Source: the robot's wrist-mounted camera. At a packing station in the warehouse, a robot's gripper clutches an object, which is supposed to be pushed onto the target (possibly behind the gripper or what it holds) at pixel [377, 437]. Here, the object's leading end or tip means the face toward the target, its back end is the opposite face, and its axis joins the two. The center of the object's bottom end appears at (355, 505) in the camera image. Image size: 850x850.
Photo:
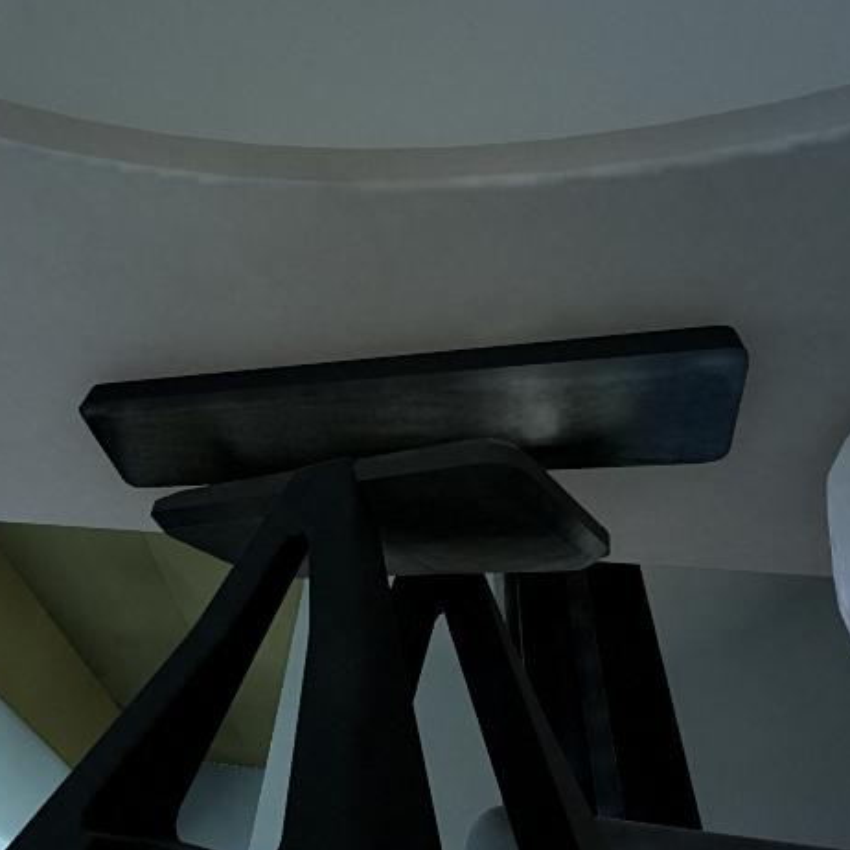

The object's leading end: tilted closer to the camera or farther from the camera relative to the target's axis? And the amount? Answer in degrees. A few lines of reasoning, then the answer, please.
If it were straight, the object would be seen about 52° from end-on
It's seen about 69° from end-on
Its back end leans 69 - 52 = 17° farther from the camera, so its leading end points closer to the camera
So: 17° closer

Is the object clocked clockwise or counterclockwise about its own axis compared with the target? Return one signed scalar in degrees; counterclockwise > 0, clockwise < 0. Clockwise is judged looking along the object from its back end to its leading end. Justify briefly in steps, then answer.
Across its leading end, its midline runs from (219, 521) to (563, 480)
Matched to the target, that would run from (173, 492) to (583, 521)
So it's rolled about 23° counterclockwise
So: 23

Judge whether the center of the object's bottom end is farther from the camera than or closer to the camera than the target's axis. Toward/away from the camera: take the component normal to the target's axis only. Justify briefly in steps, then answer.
Leading end at (355, 505), target at (377, 437)
Gap along the axis ≈ 13.7 mm
Pushed straight on, it lands at (363, 457)
Its miss has a component of 22.0 px farther from the camera
Scale that way ≈ 3.09 px/mm
Offset = 22.0 / 3.09 = 7.1 mm
So: Farther

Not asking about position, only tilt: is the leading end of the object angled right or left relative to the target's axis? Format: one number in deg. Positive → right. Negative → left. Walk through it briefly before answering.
Leading end at (355, 505)
10 mm back along its center line: (347, 551)
If it were straight, that would be at (349, 545)
The difference has a component of 1.3 px left
At about 5.0 px/mm, that's 1.3 / 5.0 = 0.3 mm
Its back end leans asin(0.3 / 10) = 2° that way, so its leading end points right
So: 2

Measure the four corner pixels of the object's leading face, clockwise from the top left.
(158, 491), (508, 426), (607, 524), (272, 548)

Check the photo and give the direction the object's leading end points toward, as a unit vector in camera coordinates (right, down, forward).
[0.19, -0.85, 0.50]

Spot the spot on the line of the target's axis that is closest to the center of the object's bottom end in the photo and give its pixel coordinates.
(370, 485)
